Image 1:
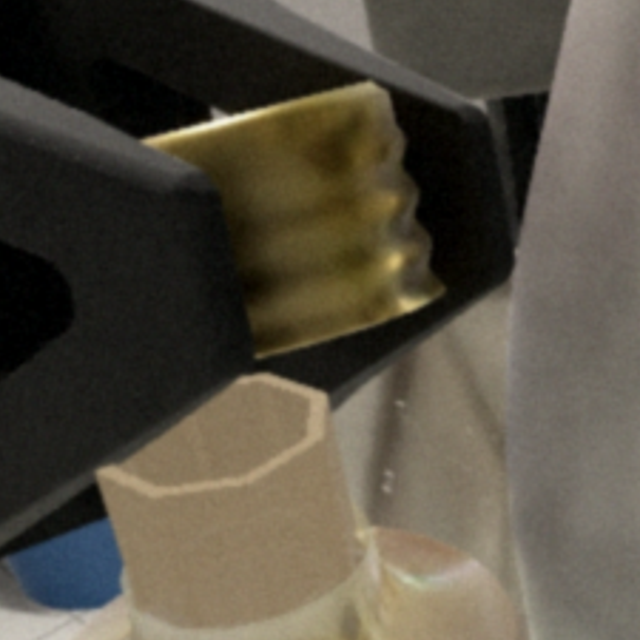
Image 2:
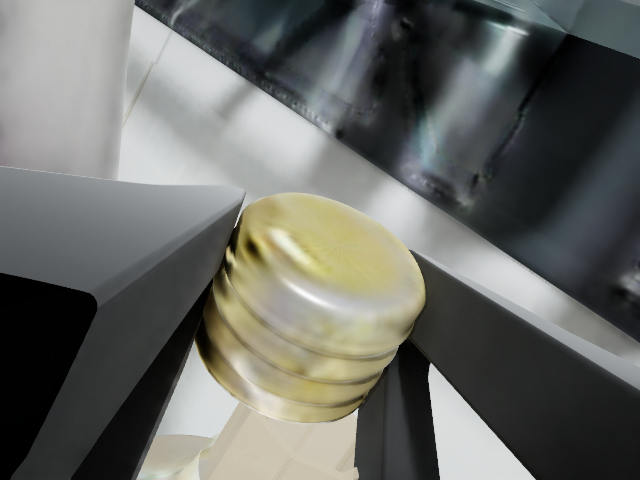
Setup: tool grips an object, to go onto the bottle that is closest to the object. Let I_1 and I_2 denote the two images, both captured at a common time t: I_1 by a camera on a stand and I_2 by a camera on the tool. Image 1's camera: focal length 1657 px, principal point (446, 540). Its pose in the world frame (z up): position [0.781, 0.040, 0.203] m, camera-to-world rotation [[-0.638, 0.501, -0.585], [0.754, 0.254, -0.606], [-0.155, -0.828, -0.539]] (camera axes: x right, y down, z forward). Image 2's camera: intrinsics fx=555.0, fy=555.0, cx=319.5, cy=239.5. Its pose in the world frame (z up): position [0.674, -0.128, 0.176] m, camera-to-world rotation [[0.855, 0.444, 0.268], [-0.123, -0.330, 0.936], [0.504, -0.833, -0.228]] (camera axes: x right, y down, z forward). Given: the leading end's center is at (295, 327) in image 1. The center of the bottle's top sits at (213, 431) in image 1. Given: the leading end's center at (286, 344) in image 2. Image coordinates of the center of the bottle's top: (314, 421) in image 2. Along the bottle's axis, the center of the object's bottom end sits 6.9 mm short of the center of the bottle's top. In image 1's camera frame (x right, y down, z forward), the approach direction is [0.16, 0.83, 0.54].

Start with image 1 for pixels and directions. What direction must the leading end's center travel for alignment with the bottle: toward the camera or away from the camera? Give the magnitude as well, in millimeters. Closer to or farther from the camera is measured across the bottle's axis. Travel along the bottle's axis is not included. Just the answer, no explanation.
Toward, 1.8 mm
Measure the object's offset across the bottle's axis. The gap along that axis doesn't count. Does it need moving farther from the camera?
No.
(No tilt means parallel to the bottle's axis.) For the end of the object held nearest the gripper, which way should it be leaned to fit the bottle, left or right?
right
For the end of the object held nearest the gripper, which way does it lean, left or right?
left
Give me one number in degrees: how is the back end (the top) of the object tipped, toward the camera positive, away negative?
-18°
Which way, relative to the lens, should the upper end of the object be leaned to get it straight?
Toward the lens
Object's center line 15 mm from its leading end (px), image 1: (247, 151)
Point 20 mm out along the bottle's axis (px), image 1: (155, 214)
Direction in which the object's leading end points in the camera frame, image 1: [0.24, 0.93, 0.26]
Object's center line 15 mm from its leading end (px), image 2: (327, 263)
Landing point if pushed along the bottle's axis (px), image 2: (262, 382)
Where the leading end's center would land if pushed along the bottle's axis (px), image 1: (311, 398)
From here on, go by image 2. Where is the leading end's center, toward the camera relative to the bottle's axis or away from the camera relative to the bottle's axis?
Away
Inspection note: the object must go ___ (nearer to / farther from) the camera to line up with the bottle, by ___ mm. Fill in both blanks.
Nearer to, 0.6 mm
